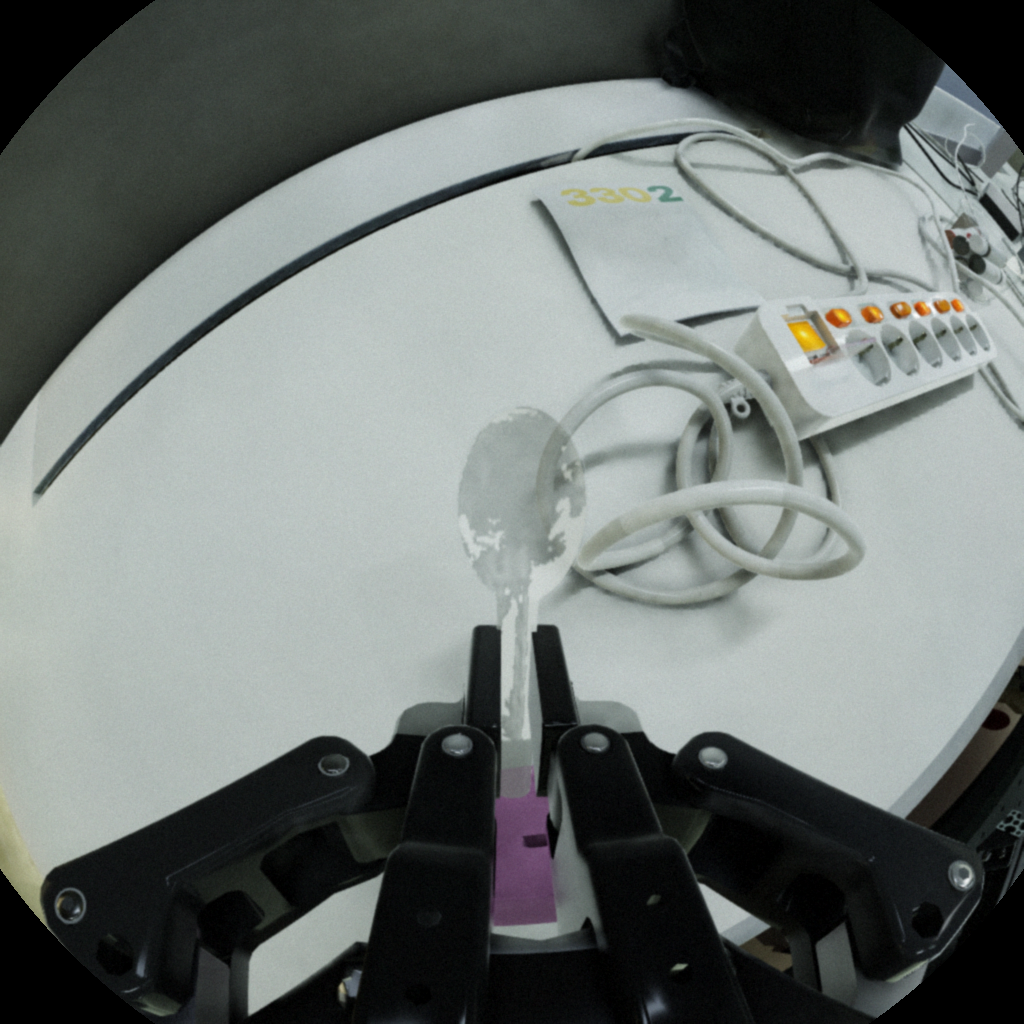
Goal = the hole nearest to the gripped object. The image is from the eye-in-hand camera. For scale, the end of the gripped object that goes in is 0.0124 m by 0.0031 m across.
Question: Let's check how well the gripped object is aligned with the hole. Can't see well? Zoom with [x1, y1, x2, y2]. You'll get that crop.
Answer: [430, 700, 610, 880]
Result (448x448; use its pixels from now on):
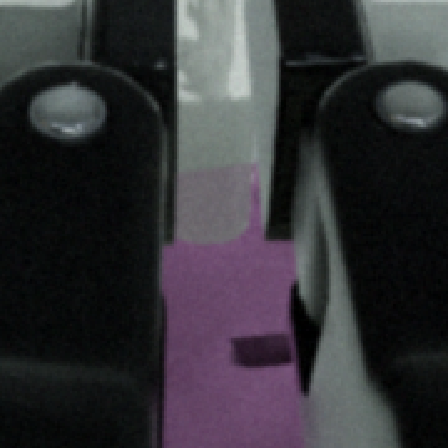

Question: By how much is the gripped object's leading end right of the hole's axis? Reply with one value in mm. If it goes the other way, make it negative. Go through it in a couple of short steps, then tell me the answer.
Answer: Leading end at (199, 238), hole at (280, 349)
Gap along the axis ≈ 34.6 mm
Pushed straight in, it lands at (246, 353)
Its miss has a component of 33.6 px left
Scale that way ≈ 6.53 px/mm
Offset = 33.6 / 6.53 = 5.1 mm
Answer: -5.1

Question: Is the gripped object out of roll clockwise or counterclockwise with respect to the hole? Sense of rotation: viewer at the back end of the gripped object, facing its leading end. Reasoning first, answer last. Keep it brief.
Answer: Across its leading end, its midline runs from (167, 234) to (231, 241)
Matched to the hole, that would run from (167, 237) to (231, 238)
So it's rolled about 7° clockwise
Answer: clockwise

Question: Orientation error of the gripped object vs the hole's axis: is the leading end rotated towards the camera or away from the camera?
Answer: away

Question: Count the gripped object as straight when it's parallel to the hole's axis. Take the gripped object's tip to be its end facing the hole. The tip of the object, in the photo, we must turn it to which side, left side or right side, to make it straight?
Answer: right

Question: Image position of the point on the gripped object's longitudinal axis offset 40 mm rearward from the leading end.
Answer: (209, 35)

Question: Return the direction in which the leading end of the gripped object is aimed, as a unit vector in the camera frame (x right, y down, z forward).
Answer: [-0.03, 0.95, 0.30]

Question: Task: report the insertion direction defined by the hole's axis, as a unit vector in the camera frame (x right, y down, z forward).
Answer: [0.20, 0.93, 0.29]

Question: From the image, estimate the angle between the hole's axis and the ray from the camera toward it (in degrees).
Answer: 30°

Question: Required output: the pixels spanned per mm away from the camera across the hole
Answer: 5.2

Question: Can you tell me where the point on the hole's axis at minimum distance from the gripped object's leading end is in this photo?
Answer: (239, 233)
